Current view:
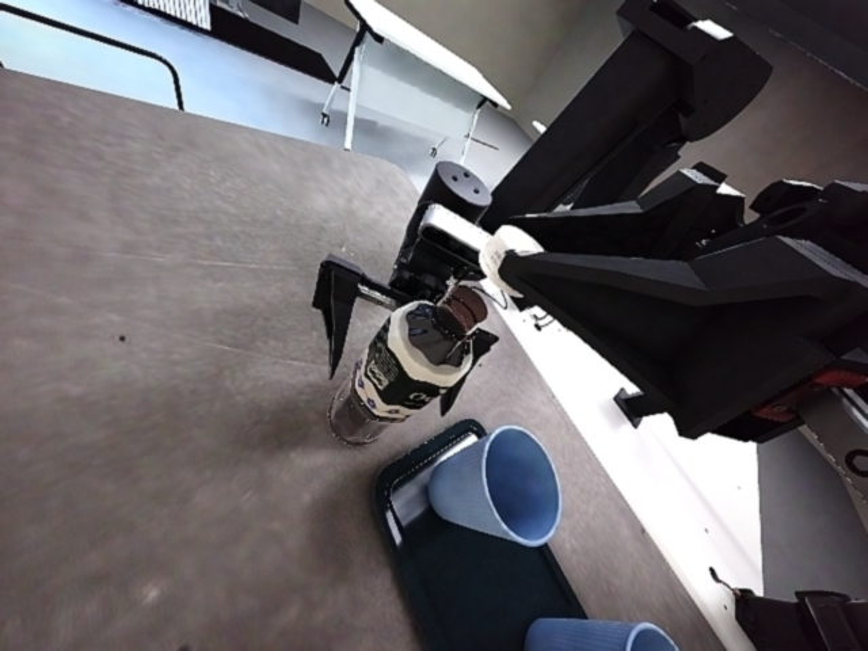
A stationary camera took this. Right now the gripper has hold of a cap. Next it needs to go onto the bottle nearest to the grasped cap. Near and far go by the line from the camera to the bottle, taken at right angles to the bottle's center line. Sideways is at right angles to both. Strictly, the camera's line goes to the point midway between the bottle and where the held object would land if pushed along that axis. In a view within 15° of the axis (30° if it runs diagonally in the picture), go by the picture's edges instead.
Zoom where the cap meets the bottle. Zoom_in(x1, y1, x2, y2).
zoom_in(400, 210, 540, 350)
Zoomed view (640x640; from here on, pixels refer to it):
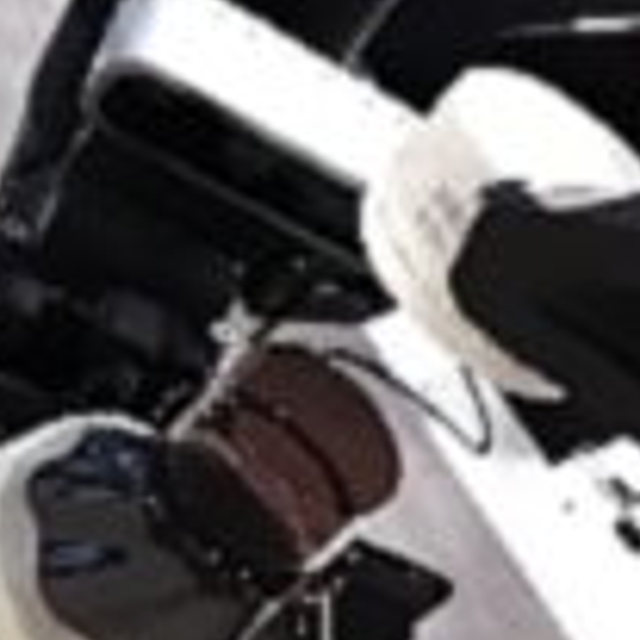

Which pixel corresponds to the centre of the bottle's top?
[318, 424]

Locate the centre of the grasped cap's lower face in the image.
[477, 284]

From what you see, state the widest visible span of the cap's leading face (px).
292 px

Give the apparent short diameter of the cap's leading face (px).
134 px

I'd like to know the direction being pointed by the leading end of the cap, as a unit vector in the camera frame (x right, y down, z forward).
[-0.48, 0.54, 0.69]

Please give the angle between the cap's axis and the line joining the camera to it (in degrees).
64.1°

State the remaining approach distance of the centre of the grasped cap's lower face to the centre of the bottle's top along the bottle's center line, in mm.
25.0 mm

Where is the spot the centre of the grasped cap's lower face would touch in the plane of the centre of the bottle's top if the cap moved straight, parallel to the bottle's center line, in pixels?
[334, 425]

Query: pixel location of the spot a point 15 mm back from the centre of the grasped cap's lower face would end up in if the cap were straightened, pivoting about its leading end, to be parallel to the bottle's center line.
[584, 179]

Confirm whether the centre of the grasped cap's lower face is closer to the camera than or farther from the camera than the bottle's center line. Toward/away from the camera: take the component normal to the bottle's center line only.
farther

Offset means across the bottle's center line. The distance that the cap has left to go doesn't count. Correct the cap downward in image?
No

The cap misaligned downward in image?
Yes
